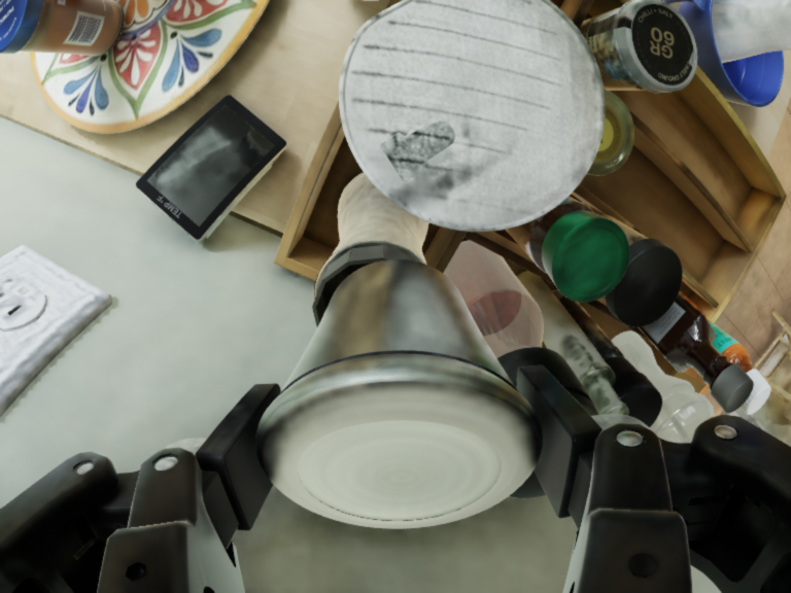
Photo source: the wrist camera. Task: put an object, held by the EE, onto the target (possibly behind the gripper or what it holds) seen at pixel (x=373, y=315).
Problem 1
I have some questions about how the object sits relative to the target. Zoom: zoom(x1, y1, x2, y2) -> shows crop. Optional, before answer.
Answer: zoom(250, 130, 580, 460)
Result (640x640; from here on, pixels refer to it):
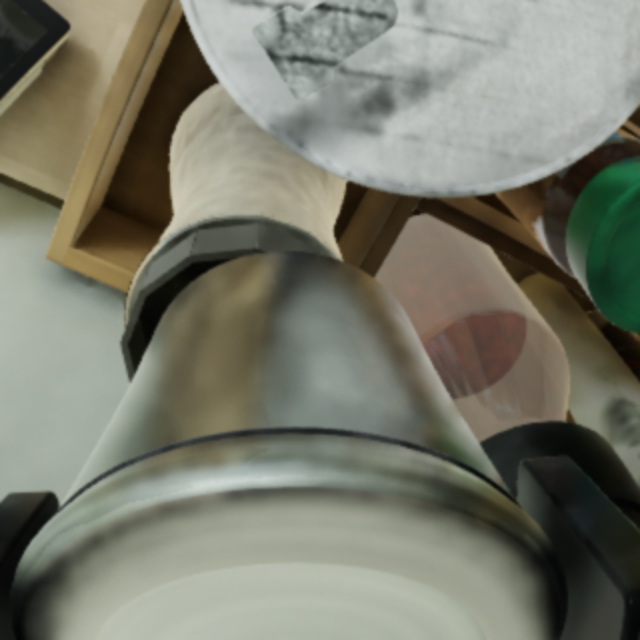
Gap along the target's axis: 3.4 mm
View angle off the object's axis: 36°
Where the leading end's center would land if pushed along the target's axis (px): (284, 361)
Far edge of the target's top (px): (238, 455)
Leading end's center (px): (284, 371)
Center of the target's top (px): (240, 360)
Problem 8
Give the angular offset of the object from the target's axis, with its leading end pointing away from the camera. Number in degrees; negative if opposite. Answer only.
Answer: -4
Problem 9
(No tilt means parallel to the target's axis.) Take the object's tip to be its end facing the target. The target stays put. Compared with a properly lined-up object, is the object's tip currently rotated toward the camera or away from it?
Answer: The tip is rotated 4° toward the camera.
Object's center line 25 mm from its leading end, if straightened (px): (286, 459)
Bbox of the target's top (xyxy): [121, 248, 359, 454]
